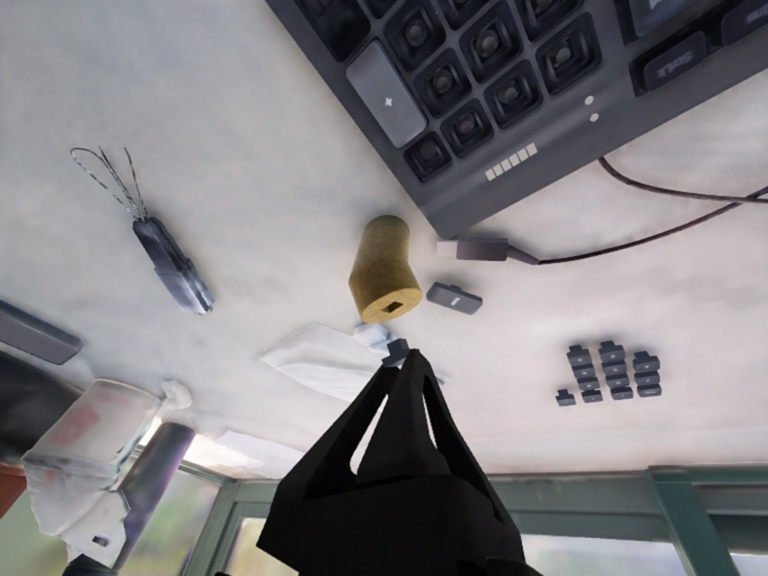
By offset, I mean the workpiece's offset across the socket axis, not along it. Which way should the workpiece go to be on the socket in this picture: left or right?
right
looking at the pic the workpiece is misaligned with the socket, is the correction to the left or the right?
to the right
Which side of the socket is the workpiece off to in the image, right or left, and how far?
Left, 5.0 mm
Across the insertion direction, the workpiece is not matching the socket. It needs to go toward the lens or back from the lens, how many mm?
Toward the lens, 15.4 mm.
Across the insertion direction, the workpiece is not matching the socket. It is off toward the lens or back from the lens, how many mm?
Back from the lens, 15.4 mm.
